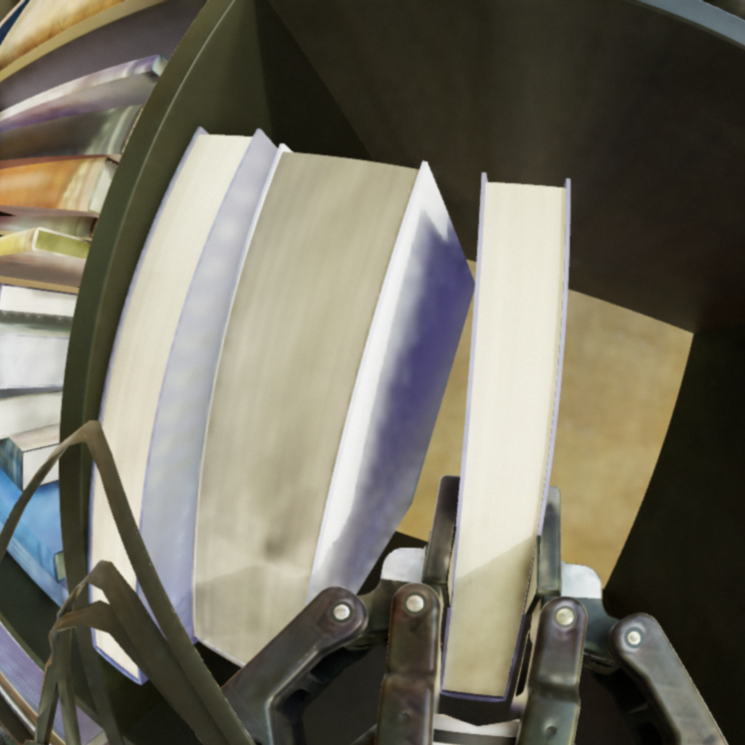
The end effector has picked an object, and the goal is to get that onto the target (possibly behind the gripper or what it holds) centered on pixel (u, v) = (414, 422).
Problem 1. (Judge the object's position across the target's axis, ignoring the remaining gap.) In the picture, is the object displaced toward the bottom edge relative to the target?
No
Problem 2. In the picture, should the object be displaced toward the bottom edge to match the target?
Yes
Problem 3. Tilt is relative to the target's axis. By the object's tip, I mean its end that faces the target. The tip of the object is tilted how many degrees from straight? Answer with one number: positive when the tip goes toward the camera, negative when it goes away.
-4°
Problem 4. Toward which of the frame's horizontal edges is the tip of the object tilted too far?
Toward the bottom edge
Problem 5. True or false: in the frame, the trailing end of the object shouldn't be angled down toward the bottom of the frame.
False
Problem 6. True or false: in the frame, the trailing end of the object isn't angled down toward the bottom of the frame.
True
